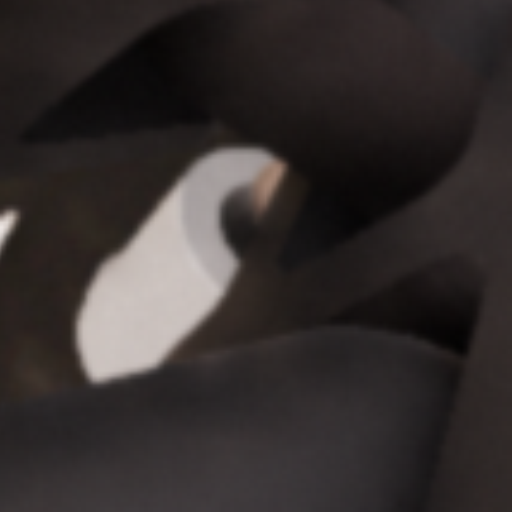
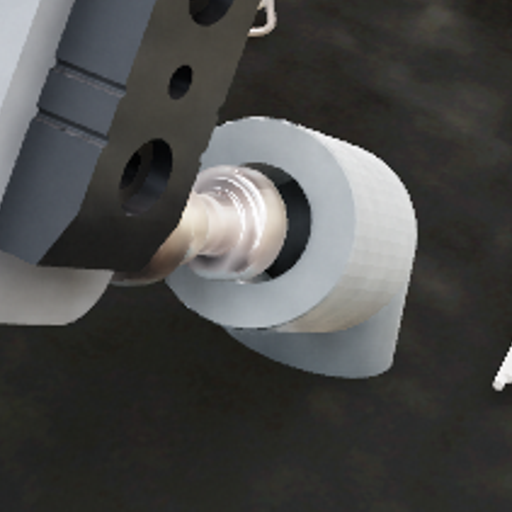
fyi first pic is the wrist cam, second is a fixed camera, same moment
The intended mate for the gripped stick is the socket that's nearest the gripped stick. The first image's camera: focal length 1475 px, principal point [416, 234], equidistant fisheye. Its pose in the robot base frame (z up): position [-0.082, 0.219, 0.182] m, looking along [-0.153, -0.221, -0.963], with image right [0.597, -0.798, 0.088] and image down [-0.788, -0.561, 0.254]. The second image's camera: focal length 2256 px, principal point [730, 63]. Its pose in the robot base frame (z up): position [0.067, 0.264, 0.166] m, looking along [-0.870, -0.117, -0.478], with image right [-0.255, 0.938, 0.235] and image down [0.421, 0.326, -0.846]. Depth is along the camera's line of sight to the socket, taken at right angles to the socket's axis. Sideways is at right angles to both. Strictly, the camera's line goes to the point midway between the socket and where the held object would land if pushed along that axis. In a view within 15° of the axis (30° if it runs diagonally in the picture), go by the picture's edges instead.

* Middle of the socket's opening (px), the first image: [271, 232]
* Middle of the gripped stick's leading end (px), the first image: [284, 220]
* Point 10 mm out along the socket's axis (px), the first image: [318, 182]
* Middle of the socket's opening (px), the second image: [253, 222]
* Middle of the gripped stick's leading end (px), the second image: [243, 223]
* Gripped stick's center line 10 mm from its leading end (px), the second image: [187, 224]
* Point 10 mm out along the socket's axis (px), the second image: [223, 217]
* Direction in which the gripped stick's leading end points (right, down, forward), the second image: [0.35, 0.06, 0.94]
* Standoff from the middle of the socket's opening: 2 mm
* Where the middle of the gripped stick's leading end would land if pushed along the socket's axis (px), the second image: [250, 224]
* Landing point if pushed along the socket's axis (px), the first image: [273, 231]
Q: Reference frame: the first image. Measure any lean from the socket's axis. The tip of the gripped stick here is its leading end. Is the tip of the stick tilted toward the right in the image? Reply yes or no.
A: no
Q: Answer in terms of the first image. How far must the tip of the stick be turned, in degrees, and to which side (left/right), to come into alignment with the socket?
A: 12 degrees, right
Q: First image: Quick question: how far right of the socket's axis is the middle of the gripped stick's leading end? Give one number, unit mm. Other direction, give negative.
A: 0
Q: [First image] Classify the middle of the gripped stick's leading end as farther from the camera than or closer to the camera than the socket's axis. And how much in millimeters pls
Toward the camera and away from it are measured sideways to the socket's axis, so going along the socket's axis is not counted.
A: 0 mm
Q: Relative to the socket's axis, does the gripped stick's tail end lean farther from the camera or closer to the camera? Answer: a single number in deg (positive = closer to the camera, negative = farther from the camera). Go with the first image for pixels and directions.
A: -11
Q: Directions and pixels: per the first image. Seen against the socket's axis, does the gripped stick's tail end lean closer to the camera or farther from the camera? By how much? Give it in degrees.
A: 11° farther
